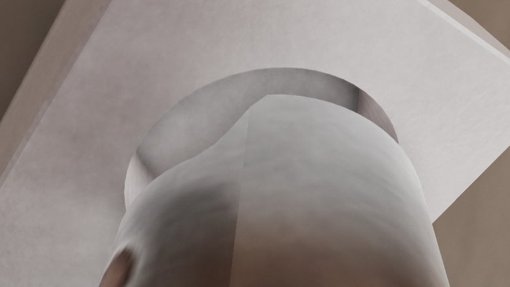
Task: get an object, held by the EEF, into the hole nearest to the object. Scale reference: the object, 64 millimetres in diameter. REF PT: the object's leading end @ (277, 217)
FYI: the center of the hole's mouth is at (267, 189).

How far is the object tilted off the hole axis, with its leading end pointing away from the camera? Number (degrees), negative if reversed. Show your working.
Leading end at (277, 217)
10 mm back along its center line: (276, 250)
If it were straight, that would be at (286, 250)
The difference has a component of 1.9 px towards the camera
At about 3.31 px/mm, that's 1.9 / 3.31 = 0.6 mm
Its rear end leans asin(0.6 / 10) = 3° that way, so its leading end points away from the camera
Final answer: 3
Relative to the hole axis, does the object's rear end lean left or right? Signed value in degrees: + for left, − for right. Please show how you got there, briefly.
Leading end at (277, 217)
10 mm back along its center line: (276, 250)
If it were straight, that would be at (286, 250)
The difference has a component of 10.2 px left
At about 4.81 px/mm, that's 10.2 / 4.81 = 2.1 mm
Its rear end leans asin(2.1 / 10) = 12° that way, so its leading end points right
Final answer: 12
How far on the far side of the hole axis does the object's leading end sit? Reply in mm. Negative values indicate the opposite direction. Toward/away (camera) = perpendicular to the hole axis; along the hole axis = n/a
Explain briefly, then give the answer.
Leading end at (277, 217), hole at (267, 189)
Gap along the axis ≈ 13.3 mm
Pushed straight in, it lands at (266, 178)
Its miss has a component of 10.6 px towards the camera
Scale that way ≈ 3.09 px/mm
Offset = 10.6 / 3.09 = 3.4 mm
Final answer: -3.4
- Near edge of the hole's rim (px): (234, 74)
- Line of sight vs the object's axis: 43°
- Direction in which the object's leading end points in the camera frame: [0.04, -0.52, 0.85]
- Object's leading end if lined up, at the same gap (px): (278, 228)
